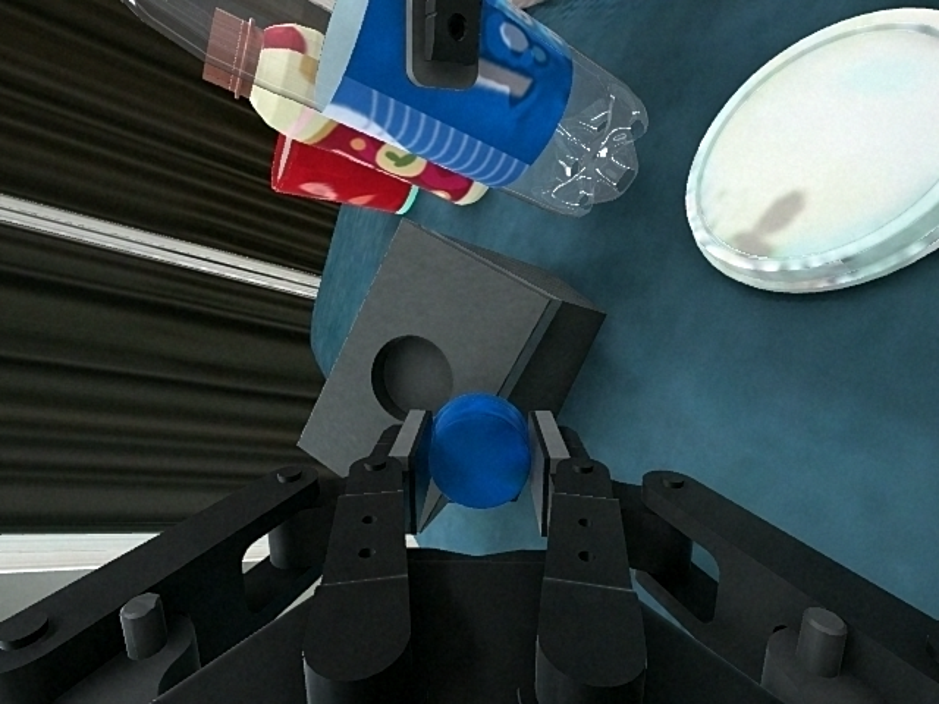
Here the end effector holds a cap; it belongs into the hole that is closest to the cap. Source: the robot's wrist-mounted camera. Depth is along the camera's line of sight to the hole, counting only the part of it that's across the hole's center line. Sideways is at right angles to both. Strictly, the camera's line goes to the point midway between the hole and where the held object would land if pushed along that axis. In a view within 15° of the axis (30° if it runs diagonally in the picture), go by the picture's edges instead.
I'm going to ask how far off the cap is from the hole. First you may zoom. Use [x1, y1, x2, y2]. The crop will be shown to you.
[250, 190, 690, 630]
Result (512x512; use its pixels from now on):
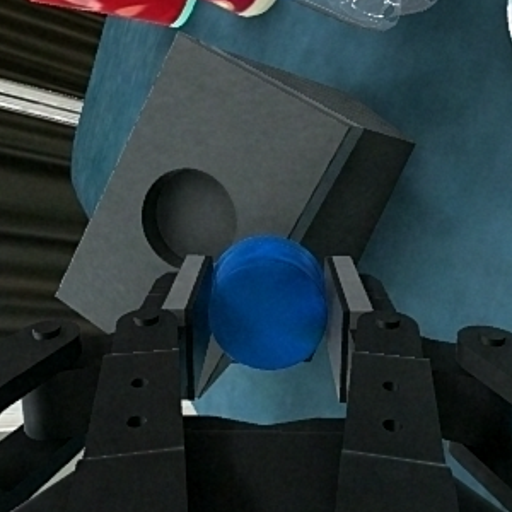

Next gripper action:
Swing the cap's tail end 15.9° up in the image and 9.3° away from the camera, pivoting on its leading end. Shift the cap 30.3 mm up in the image and 21.4 mm away from the camera. Then push it straight in.
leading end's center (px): (268, 289)
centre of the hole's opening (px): (187, 219)
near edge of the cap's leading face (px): (318, 260)
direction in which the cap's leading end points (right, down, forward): [0.02, -0.24, 0.97]
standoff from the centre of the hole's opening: 20.4 mm
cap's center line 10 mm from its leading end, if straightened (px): (257, 299)
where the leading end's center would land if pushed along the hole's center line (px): (285, 273)
